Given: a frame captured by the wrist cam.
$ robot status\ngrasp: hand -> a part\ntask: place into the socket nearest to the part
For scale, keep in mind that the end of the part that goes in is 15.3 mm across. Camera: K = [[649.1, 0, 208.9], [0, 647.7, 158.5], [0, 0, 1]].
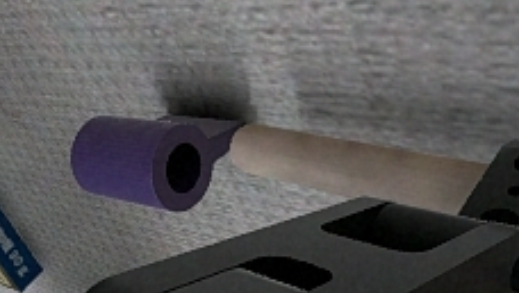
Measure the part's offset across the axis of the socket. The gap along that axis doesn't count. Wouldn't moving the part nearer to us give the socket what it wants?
Yes
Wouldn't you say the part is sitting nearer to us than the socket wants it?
No
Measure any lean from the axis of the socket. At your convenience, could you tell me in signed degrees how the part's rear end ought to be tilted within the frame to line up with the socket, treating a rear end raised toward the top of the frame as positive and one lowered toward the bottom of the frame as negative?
+3°
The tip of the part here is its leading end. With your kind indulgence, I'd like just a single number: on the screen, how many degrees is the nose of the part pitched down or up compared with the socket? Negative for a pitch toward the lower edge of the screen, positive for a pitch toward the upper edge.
+3°
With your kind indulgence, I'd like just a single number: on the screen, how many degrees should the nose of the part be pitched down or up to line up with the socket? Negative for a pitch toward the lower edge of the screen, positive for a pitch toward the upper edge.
-3°
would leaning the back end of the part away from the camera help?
yes
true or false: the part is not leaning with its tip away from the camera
false
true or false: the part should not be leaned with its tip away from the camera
true
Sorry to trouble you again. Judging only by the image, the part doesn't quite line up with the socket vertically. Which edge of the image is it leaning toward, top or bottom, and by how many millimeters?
Top, 9.4 mm
